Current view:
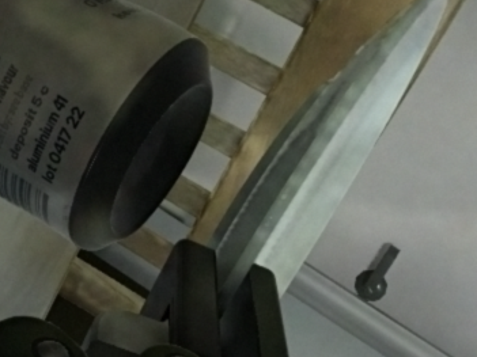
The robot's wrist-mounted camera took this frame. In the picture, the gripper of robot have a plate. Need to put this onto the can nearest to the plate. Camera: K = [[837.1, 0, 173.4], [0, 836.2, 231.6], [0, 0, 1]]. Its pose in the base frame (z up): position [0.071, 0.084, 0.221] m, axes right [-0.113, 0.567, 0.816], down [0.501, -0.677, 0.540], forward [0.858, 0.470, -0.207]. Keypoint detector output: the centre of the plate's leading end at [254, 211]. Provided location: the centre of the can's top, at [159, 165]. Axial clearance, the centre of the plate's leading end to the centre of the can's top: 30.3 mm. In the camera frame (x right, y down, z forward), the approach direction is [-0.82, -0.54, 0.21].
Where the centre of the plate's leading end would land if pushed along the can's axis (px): [159, 150]
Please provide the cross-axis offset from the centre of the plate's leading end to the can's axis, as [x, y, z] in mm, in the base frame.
[8.9, 1.5, 0.0]
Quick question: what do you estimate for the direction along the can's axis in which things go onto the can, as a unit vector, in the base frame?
[0.00, 0.00, -1.00]
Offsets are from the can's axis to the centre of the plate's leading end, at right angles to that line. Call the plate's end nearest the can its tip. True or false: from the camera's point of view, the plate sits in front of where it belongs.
True
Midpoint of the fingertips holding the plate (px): [205, 295]
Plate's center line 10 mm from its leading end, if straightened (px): [287, 232]
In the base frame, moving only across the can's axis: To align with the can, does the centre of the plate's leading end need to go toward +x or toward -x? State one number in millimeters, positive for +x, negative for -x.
9
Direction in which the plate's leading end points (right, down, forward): [-0.82, -0.53, 0.20]
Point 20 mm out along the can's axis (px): [219, 204]
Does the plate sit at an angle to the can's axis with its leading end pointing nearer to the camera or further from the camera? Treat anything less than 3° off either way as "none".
none
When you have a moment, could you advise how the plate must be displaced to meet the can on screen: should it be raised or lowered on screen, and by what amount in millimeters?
Lowered, 4 mm
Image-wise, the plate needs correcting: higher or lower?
Lower
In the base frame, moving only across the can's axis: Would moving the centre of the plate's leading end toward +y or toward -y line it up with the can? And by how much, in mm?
+y, 1 mm
